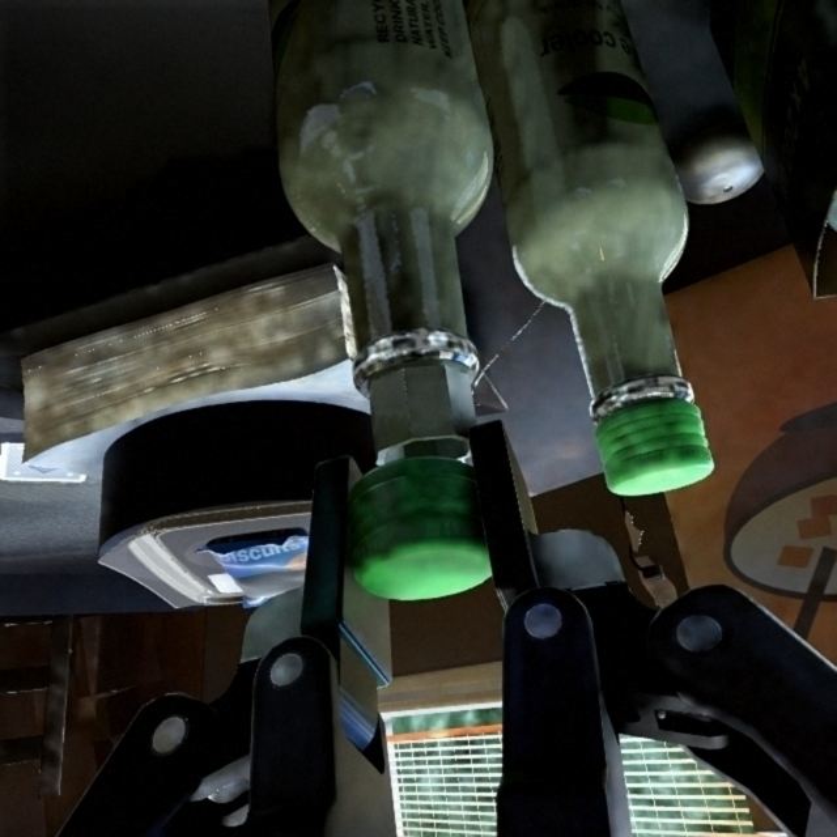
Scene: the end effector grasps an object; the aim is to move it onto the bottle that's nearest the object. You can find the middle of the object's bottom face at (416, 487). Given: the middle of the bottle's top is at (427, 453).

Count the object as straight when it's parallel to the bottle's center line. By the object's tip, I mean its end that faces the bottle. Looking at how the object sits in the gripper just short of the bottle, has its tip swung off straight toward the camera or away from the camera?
Its tip has swung 12° away from the camera.

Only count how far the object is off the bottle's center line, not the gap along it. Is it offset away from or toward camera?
Toward

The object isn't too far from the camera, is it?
No, it isn't.
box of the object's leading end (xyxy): [347, 451, 485, 518]
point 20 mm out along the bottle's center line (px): (442, 557)
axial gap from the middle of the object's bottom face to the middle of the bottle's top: 7.1 mm
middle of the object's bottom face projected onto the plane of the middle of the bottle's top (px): (411, 450)
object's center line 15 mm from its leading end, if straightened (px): (427, 569)
